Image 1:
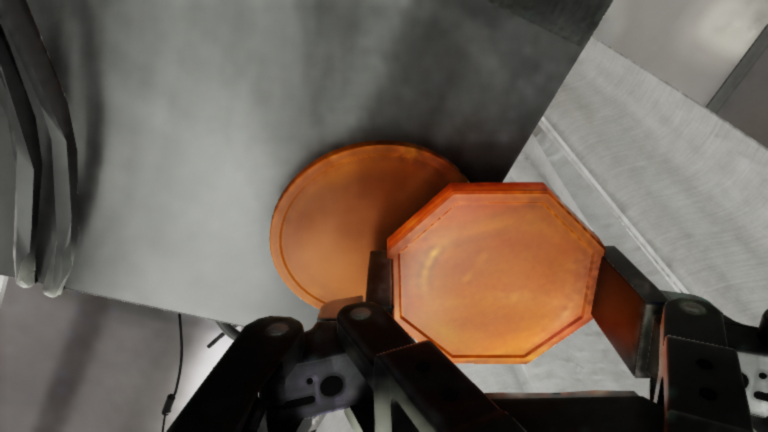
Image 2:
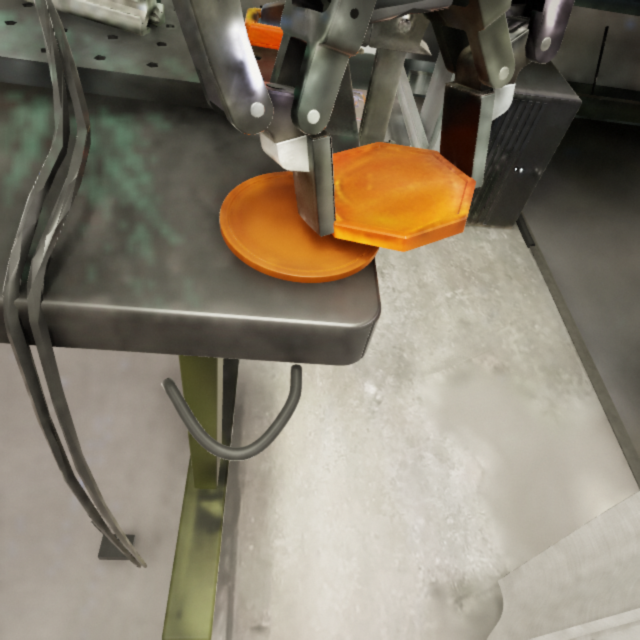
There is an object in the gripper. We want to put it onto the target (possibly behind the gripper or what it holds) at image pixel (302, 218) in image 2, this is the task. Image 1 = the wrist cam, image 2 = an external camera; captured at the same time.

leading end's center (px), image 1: (489, 273)
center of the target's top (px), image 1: (378, 241)
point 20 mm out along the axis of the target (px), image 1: (386, 282)
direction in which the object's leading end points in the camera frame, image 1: [0.01, -0.47, 0.88]
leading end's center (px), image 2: (389, 198)
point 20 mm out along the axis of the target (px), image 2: (309, 176)
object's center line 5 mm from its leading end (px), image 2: (390, 188)
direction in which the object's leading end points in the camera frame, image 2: [0.01, 0.66, 0.75]
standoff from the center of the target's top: 9.7 mm
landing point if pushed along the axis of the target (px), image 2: (383, 217)
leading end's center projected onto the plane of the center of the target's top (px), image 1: (481, 254)
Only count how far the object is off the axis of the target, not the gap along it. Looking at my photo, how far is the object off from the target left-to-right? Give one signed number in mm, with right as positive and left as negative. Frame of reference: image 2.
+32.7 mm
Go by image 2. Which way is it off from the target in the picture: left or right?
Right
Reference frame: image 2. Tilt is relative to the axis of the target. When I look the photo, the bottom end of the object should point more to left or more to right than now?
left
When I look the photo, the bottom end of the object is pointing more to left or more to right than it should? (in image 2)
right
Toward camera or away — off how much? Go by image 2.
12.6 mm away from the camera.
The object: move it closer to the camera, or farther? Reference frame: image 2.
Closer
